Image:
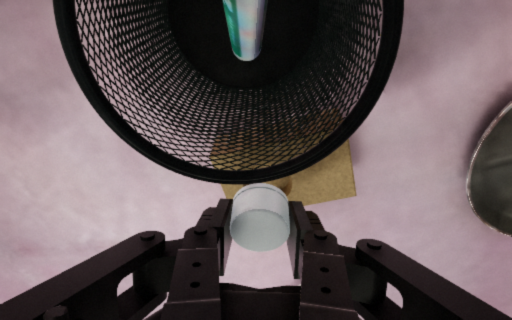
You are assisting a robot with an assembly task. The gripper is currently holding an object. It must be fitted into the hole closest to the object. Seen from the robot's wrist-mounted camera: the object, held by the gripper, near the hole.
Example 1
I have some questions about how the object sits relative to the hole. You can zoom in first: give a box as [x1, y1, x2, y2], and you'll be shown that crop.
[190, 120, 330, 260]
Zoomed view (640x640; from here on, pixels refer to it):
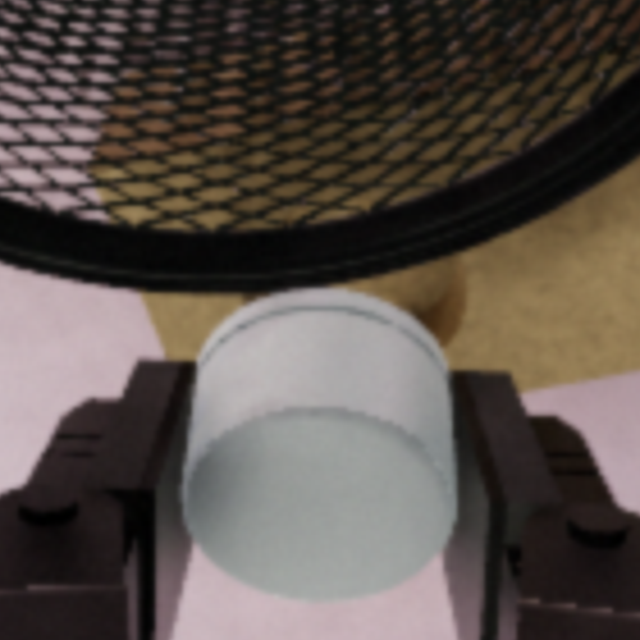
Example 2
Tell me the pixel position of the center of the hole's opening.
(355, 295)
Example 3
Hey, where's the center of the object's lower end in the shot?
(322, 388)
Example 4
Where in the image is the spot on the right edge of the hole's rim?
(468, 297)
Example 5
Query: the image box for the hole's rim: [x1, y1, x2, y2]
[243, 199, 468, 383]
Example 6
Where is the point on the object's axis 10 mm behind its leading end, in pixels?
(320, 450)
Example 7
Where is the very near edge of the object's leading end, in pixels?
(323, 286)
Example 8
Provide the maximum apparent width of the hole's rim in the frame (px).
225
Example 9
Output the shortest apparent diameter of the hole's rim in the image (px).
183
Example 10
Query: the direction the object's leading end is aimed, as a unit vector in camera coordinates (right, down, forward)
[0.03, -0.55, 0.84]
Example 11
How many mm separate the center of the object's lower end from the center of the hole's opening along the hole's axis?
26.7 mm
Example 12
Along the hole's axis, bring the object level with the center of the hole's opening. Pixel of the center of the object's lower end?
(326, 258)
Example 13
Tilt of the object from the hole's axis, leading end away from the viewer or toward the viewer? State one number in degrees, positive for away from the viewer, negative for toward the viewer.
-2
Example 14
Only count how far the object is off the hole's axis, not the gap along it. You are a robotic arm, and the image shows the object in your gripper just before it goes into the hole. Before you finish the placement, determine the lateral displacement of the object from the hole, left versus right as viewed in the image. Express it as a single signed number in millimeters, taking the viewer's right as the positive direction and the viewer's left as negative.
-3.9 mm
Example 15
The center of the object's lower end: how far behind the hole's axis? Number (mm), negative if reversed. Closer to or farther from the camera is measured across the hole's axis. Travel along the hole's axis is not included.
-5.9
